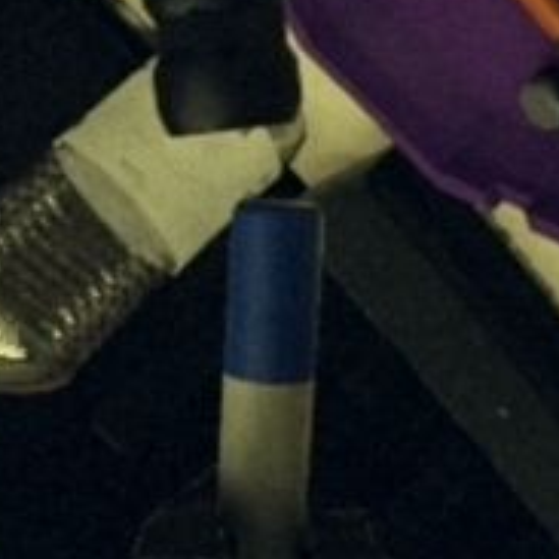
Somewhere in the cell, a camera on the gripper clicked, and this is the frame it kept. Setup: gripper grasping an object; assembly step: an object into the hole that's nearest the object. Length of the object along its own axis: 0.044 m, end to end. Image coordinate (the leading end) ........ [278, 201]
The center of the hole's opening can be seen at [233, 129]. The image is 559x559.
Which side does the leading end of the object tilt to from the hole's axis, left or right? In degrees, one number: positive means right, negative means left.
+10
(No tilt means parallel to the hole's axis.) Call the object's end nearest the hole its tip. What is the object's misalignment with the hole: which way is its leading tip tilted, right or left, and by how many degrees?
Right, 10 degrees
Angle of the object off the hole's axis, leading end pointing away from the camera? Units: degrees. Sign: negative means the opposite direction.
-1
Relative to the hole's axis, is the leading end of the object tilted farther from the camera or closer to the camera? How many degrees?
1° closer
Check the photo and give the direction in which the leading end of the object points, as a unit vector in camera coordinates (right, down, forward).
[0.04, -0.95, -0.32]
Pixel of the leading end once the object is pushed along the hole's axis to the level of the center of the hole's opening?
[268, 124]
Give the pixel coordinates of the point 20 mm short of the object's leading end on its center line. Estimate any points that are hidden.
[267, 404]
